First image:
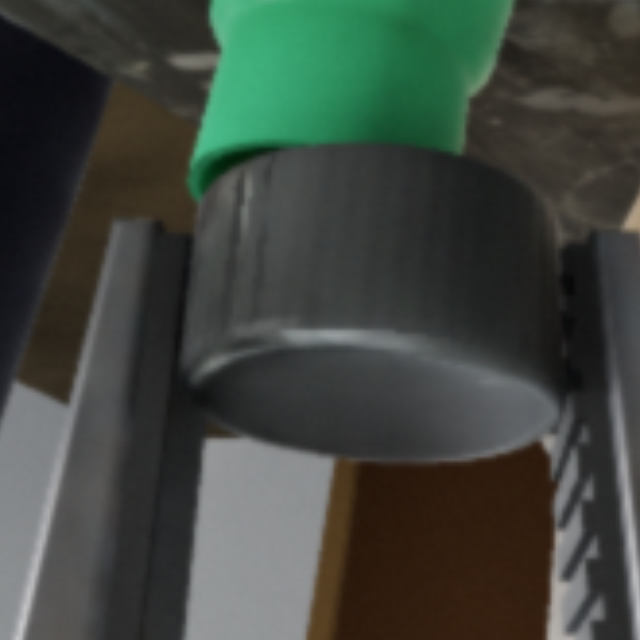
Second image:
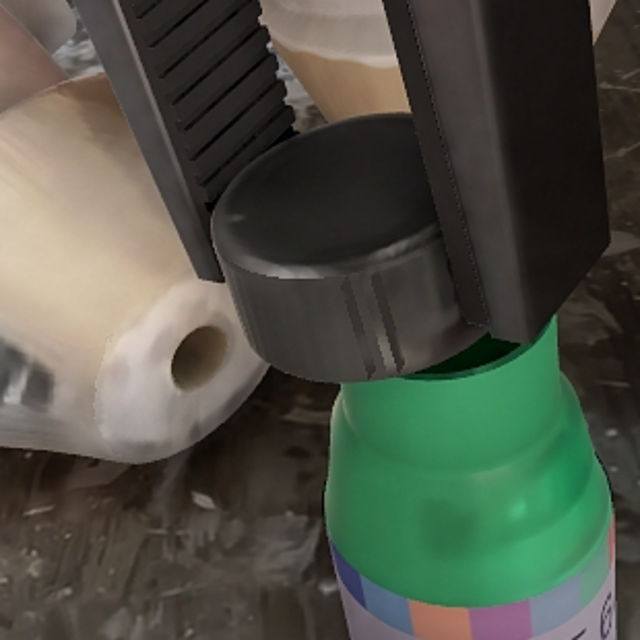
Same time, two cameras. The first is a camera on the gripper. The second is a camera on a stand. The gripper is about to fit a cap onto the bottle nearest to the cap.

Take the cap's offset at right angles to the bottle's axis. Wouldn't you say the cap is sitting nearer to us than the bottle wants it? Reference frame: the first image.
Yes
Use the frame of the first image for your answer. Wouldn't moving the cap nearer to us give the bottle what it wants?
No
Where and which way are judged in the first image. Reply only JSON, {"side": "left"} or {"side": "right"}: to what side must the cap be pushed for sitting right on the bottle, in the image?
{"side": "left"}
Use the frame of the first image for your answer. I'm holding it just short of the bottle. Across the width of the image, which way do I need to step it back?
To the left.
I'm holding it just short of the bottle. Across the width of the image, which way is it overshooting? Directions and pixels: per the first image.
To the right.
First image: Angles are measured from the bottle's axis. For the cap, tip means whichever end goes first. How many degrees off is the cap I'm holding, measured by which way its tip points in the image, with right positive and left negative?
-6.3°
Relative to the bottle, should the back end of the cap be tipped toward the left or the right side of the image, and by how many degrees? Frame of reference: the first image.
Toward the left side, 6.3 degrees
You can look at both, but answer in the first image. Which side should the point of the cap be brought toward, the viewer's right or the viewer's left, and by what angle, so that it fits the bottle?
The viewer's right, 6.3°
